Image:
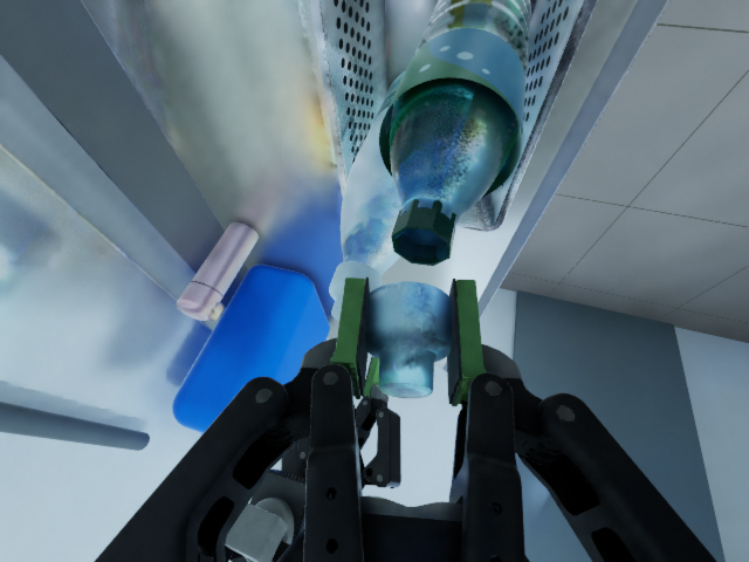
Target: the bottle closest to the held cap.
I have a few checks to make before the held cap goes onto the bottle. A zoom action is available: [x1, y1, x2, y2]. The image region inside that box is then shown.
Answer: [270, 180, 540, 450]
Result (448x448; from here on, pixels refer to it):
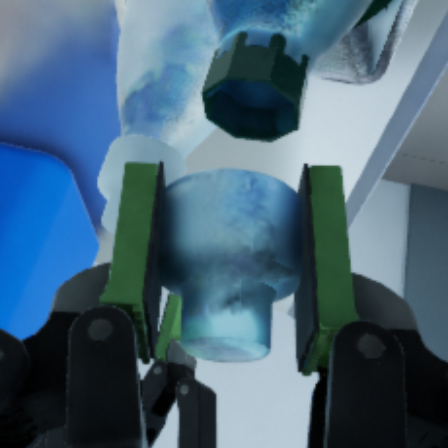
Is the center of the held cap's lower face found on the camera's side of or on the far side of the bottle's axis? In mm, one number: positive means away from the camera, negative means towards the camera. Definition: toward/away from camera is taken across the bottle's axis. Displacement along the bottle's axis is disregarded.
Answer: -4
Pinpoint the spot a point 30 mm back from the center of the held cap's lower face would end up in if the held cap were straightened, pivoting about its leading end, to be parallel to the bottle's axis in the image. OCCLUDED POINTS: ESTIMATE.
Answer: [199, 321]
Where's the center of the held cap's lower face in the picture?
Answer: [229, 203]
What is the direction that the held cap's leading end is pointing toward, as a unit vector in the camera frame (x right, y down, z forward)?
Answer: [0.09, -0.84, 0.53]
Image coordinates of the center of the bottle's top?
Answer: [250, 111]
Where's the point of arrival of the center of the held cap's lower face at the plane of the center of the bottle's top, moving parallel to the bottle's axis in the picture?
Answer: [255, 103]
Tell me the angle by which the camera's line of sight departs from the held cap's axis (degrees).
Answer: 61°
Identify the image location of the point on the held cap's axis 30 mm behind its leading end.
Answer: [225, 325]
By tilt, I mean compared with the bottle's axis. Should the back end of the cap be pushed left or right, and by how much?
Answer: Left, 11°
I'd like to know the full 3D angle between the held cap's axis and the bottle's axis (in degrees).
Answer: 11°
